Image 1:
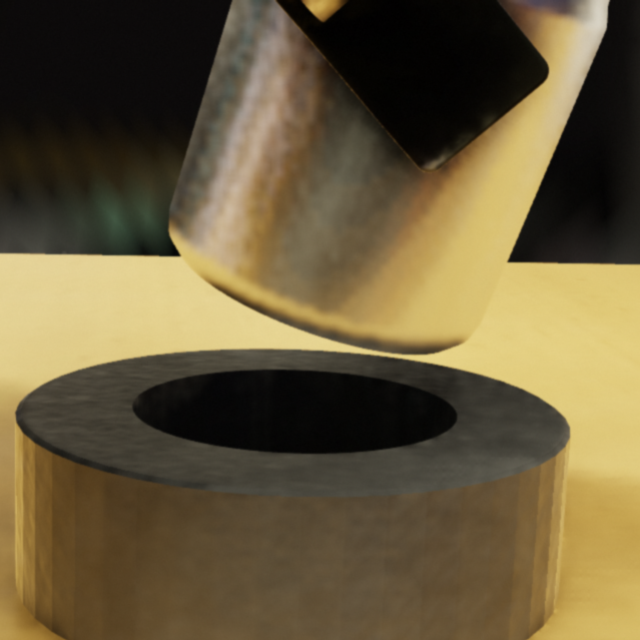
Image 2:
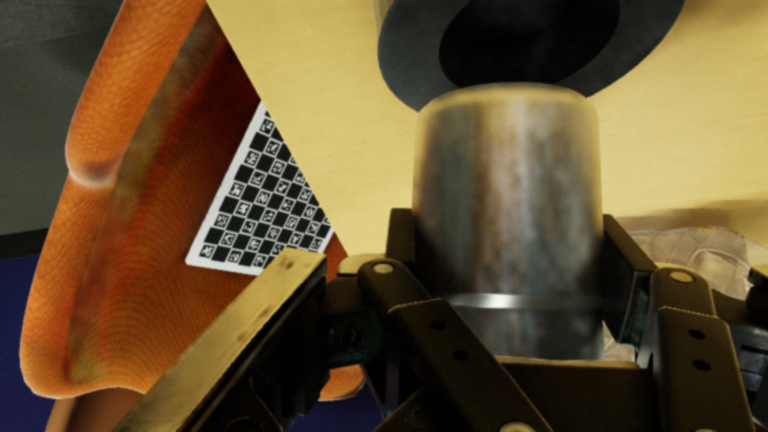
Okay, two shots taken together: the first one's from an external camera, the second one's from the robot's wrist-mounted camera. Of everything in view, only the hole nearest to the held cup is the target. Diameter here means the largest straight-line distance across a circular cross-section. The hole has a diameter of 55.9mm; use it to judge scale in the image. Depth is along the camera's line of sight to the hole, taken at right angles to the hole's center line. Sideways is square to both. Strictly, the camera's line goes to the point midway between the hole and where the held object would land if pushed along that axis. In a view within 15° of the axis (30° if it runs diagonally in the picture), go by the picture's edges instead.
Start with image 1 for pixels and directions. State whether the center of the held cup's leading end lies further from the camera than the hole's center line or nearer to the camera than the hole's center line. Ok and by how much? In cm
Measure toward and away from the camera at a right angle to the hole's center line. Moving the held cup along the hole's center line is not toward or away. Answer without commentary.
1.13 cm nearer
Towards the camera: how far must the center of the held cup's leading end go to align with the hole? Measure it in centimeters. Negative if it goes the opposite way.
-1.13
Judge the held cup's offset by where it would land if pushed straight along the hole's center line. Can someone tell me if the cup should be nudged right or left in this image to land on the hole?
It should be nudged left.
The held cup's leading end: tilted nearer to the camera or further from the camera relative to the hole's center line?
further
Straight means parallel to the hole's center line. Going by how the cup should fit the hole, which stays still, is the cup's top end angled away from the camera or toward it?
The top end is angled 7 degrees toward the camera.
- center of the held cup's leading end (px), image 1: [316, 292]
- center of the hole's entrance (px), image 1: [295, 407]
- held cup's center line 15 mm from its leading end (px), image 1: [347, 207]
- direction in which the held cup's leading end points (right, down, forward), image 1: [-0.34, 0.89, 0.29]
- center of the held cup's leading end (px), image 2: [503, 108]
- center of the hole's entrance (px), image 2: [526, 41]
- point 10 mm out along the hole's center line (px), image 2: [533, 66]
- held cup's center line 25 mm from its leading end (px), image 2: [503, 190]
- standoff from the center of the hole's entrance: 2.24 cm
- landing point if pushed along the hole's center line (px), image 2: [489, 50]
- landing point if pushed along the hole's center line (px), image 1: [311, 425]
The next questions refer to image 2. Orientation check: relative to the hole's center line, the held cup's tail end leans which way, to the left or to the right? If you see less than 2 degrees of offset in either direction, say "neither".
left
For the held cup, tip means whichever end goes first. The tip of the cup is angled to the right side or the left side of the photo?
It is angled to the right side.
